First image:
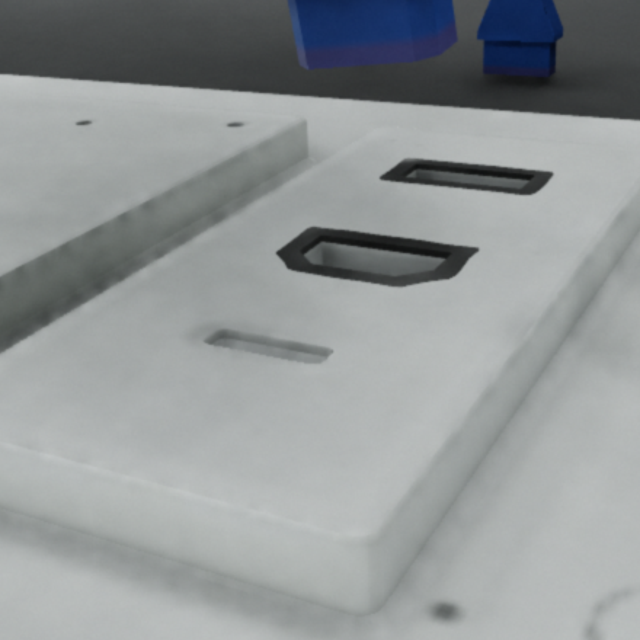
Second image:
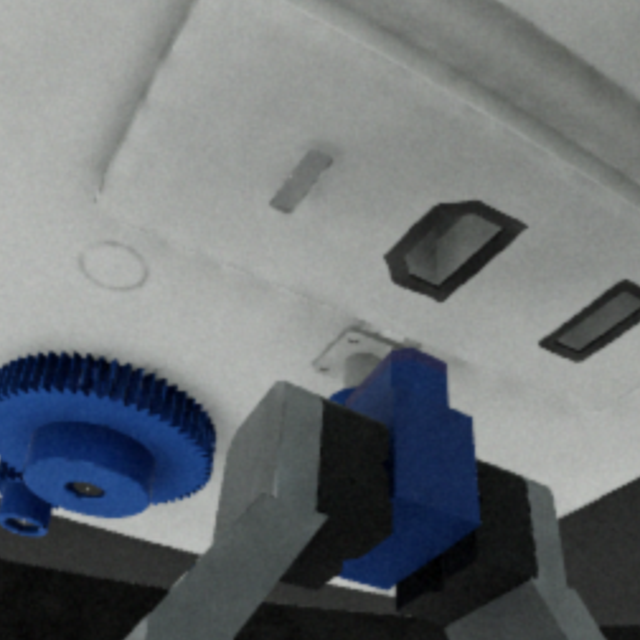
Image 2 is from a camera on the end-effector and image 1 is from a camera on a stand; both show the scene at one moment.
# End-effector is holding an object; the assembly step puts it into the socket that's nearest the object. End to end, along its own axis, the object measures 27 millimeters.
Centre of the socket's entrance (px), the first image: [369, 256]
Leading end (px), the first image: [374, 56]
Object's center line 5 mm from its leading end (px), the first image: [367, 11]
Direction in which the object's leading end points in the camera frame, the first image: [0.19, 0.92, 0.34]
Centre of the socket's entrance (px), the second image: [447, 249]
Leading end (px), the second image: [391, 385]
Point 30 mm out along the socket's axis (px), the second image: [456, 403]
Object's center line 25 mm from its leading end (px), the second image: [390, 536]
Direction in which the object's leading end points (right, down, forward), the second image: [-0.04, -0.71, 0.70]
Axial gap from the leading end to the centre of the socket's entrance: 27 mm
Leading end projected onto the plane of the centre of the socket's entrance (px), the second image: [391, 247]
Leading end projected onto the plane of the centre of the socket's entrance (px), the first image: [378, 284]
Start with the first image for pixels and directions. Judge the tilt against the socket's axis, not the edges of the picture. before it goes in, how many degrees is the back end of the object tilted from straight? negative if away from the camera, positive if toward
+2°
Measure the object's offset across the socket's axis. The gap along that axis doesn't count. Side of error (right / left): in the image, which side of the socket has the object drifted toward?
Right
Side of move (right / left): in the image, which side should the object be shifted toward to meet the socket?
Left
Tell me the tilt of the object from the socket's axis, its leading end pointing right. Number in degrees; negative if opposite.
8
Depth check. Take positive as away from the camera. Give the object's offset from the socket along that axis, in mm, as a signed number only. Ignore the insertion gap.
-9
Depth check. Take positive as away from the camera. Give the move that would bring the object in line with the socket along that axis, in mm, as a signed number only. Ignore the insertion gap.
+9
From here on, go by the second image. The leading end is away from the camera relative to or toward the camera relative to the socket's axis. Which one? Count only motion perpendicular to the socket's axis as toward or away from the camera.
Toward
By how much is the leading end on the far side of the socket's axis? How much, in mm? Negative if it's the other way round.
-1
